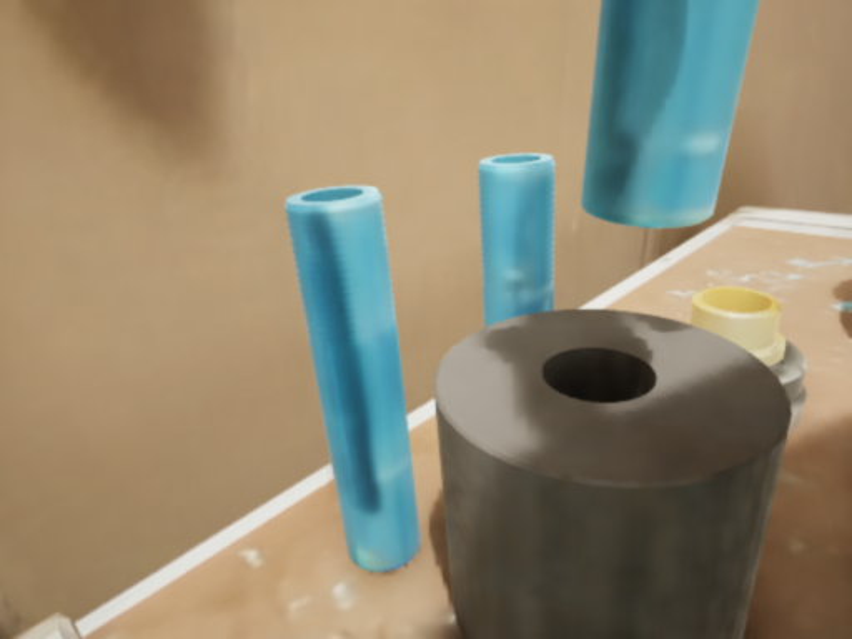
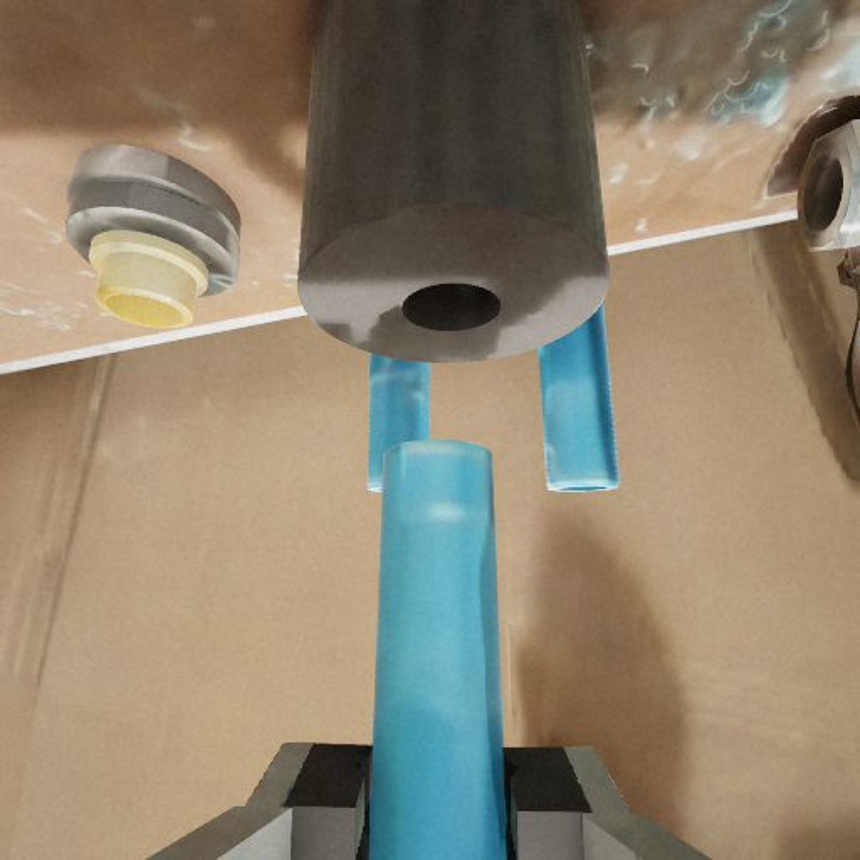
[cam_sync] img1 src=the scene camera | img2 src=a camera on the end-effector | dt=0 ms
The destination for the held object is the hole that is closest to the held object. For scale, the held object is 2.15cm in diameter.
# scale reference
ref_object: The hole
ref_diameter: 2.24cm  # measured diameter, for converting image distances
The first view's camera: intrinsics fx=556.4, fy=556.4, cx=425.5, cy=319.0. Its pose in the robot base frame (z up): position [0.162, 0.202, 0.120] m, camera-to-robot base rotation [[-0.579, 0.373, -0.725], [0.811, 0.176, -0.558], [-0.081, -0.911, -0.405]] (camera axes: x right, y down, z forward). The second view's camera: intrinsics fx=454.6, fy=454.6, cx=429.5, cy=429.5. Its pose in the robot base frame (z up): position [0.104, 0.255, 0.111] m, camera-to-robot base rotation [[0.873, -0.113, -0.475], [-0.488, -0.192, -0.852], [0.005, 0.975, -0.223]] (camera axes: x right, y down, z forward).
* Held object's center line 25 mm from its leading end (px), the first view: [669, 48]
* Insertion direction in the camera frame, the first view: [0.08, 0.91, 0.40]
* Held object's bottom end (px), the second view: [437, 454]
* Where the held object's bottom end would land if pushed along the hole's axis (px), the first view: [630, 379]
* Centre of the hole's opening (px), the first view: [597, 372]

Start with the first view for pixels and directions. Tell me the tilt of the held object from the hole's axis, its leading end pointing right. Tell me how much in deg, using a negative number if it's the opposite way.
-4
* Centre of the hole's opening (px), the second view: [451, 309]
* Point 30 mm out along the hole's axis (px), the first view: [604, 230]

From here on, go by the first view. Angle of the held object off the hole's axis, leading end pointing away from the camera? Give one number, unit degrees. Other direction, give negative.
+3

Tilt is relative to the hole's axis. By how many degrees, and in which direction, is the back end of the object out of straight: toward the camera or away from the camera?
3°, toward the camera
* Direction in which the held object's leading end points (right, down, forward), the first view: [0.03, 0.88, 0.47]
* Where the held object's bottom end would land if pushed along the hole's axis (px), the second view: [436, 297]
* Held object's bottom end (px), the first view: [644, 208]
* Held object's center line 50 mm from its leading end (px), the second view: [437, 747]

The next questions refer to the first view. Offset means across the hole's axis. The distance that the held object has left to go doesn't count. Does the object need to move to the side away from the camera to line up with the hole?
Yes

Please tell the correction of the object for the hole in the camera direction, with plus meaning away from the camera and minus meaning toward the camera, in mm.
+1.7 mm
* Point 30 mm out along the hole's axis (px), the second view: [453, 438]

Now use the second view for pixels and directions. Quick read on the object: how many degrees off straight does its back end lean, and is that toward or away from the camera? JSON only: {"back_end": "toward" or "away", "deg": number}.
{"back_end": "toward", "deg": 5}

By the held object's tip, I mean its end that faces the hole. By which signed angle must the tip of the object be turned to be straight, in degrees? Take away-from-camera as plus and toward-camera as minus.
-5°
